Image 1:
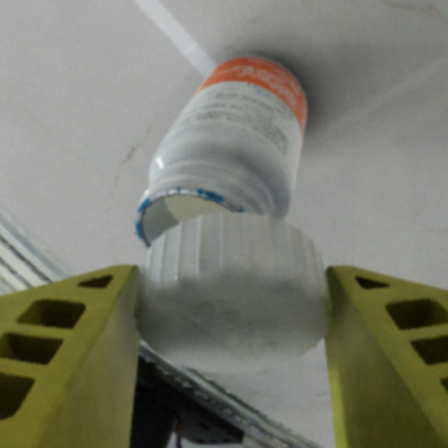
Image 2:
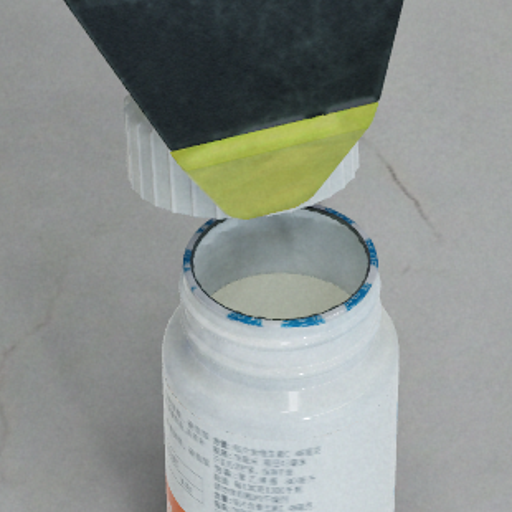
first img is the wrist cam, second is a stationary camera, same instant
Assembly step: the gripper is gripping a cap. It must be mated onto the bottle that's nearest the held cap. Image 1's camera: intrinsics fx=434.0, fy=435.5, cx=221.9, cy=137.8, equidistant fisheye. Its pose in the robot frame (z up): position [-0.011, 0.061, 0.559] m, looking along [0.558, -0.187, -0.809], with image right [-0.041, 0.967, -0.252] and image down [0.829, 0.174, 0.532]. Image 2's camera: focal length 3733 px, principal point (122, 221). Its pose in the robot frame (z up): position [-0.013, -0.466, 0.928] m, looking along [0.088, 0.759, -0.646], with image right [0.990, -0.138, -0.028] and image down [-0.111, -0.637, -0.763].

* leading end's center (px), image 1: (232, 276)
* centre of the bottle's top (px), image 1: (197, 242)
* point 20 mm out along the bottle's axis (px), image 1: (172, 302)
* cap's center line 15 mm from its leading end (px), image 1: (233, 331)
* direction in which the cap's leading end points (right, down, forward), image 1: [0.00, -0.55, 0.84]
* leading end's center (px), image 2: (243, 169)
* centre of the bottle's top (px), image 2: (280, 260)
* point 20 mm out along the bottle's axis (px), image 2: (279, 175)
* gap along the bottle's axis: 12.2 mm
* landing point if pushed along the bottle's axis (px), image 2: (244, 220)
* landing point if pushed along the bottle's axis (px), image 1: (243, 240)
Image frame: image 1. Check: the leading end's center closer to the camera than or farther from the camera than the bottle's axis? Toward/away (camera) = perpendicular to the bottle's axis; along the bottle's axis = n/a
closer
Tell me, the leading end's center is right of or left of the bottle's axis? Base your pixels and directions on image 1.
right
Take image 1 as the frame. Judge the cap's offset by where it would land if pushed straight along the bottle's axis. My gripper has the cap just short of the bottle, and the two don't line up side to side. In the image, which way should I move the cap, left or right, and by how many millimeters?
Left, 11.0 mm
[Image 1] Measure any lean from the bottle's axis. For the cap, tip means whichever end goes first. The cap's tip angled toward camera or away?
away
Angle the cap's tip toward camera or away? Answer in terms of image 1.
toward
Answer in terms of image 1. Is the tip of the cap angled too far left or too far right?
Too far left
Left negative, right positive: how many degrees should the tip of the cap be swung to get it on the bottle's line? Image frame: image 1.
14°
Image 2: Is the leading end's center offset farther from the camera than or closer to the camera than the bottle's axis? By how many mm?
farther, 11.2 mm
